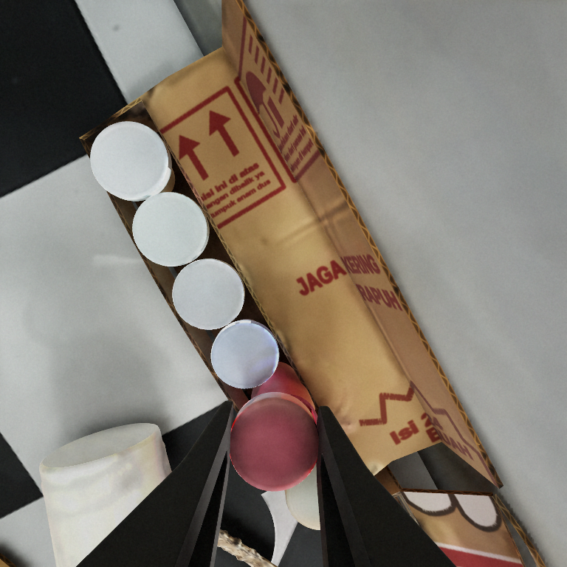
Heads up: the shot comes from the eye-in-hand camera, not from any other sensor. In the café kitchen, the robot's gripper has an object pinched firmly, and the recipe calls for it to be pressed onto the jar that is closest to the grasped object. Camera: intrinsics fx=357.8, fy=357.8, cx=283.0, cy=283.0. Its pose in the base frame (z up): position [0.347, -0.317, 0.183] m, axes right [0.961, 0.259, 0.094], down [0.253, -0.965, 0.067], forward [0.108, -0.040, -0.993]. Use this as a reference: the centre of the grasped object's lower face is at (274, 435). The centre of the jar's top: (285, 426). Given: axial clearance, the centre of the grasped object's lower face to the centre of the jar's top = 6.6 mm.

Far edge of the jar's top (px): (291, 458)
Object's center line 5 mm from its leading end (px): (274, 440)
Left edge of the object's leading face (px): (232, 443)
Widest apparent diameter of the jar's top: 67 px
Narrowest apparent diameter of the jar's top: 63 px
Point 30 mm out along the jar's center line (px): (296, 474)
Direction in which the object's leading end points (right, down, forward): [-0.02, 0.09, 1.00]
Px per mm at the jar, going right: 2.7
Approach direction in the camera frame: [-0.09, -0.07, 0.99]
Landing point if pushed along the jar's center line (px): (273, 426)
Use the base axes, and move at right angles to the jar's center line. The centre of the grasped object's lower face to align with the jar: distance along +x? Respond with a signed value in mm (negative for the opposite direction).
+4.6
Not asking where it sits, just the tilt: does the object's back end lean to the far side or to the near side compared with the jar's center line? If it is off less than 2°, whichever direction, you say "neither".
Near side
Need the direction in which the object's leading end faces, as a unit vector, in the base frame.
[0.11, -0.13, -0.99]
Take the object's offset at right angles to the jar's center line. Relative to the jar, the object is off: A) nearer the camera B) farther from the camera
A
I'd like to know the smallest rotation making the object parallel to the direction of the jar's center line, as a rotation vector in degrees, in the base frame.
[8, 6, 0]
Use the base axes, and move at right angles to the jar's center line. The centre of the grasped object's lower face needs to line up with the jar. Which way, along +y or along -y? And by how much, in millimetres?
+y, 1.1 mm
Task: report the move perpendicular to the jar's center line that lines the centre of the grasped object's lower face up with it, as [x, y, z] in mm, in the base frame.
[4.6, 1.1, 0.0]
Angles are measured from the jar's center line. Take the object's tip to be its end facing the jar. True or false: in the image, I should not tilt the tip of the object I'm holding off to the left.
False
